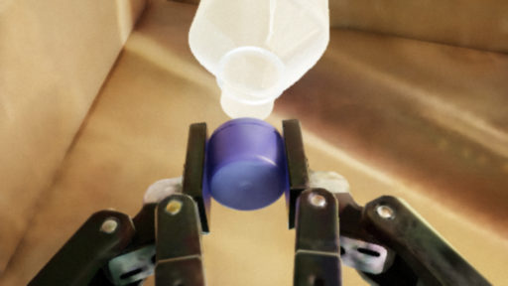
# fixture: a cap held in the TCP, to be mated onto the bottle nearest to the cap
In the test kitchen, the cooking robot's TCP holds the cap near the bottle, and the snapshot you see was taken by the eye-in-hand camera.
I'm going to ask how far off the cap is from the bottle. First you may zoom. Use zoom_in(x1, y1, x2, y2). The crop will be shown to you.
zoom_in(190, 40, 370, 220)
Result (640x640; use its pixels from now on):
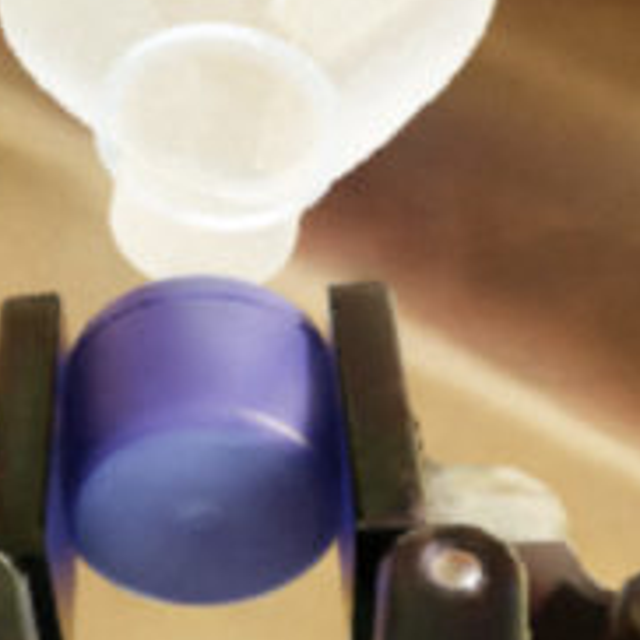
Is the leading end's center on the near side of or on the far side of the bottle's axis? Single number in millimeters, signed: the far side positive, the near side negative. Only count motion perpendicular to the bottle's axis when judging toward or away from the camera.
-2.2
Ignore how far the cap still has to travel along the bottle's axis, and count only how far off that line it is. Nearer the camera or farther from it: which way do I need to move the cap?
Farther from it.
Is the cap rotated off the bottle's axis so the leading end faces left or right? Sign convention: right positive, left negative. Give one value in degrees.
-6.4
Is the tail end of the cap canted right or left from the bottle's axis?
right
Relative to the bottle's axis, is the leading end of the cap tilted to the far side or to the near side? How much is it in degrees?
7.2 deg to the far side
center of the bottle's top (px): x=203, y=227
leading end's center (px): x=200, y=376
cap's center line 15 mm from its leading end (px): x=202, y=472
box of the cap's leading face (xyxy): [66, 269, 333, 471]
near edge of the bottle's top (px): x=214, y=153
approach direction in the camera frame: [0.10, -0.72, 0.68]
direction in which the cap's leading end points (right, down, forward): [-0.03, -0.65, 0.76]
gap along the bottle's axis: 26.6 mm
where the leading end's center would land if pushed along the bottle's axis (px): x=224, y=216
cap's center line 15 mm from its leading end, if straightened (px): x=183, y=482
